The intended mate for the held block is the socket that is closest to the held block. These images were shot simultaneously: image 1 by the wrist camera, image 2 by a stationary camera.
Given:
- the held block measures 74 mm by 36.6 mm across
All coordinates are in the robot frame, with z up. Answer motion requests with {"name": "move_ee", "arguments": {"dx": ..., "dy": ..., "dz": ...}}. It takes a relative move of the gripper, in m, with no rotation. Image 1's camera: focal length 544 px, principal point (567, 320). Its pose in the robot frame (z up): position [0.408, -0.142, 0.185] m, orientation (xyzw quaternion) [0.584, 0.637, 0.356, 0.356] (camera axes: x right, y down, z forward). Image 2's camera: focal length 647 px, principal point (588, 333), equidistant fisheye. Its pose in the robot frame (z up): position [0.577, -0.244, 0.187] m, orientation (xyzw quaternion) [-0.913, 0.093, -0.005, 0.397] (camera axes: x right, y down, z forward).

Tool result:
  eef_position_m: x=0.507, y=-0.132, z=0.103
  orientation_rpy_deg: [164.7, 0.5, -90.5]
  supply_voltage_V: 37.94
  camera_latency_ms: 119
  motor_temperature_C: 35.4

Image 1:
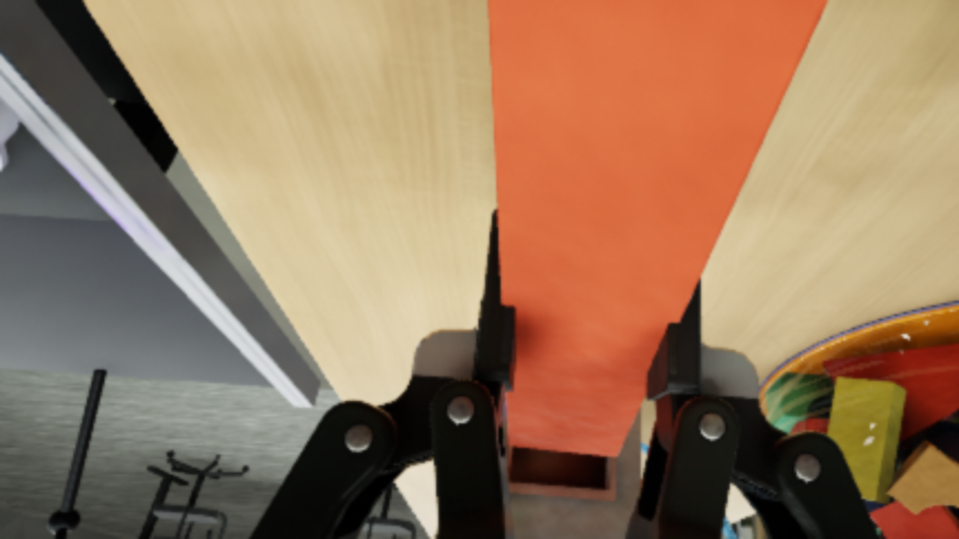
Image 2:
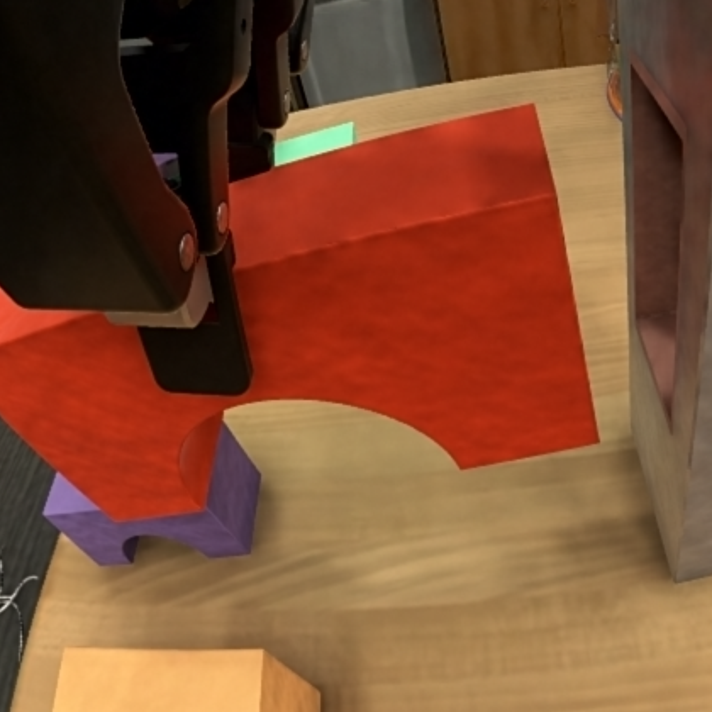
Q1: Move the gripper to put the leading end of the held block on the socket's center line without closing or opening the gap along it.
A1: {"name": "move_ee", "arguments": {"dx": 0.000, "dy": -0.001, "dz": 0.006}}

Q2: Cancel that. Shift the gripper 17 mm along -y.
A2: {"name": "move_ee", "arguments": {"dx": 0.000, "dy": -0.017, "dz": 0.000}}
